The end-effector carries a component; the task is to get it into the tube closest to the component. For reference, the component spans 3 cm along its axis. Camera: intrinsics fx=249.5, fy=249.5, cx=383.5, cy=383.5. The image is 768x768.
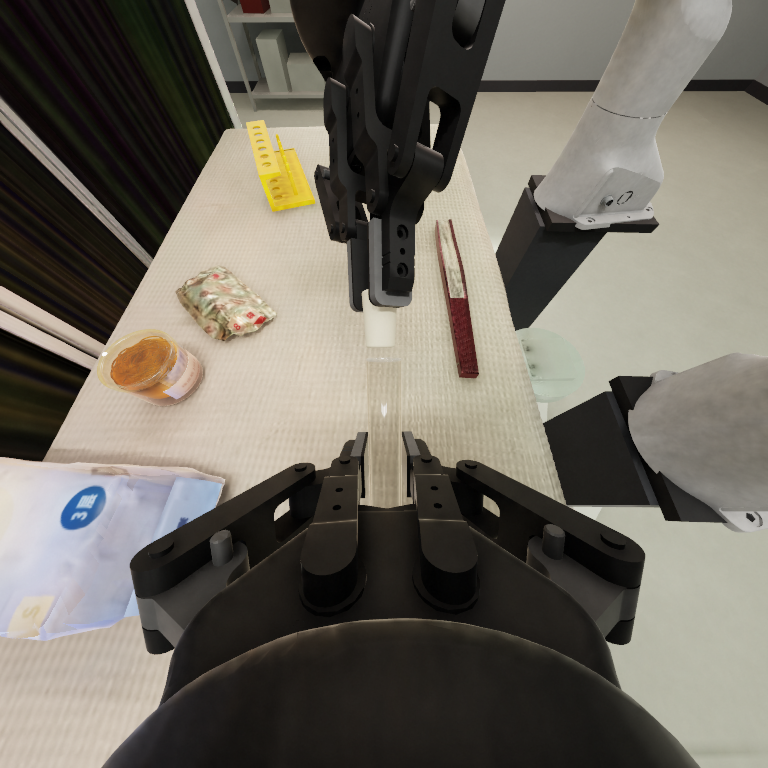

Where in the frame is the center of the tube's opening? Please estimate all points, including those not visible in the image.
(383, 358)
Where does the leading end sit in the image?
(380, 347)
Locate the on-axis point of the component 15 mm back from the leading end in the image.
(380, 320)
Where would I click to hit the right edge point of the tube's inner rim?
(399, 358)
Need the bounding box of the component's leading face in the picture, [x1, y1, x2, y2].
[365, 347, 395, 347]
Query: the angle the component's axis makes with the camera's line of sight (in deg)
89°
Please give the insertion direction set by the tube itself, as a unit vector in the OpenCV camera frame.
[0.01, 0.99, 0.17]
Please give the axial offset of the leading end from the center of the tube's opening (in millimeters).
6.2 mm
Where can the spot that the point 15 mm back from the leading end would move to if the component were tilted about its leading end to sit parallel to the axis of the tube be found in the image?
(380, 320)
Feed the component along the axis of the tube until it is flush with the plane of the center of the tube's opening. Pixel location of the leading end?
(380, 358)
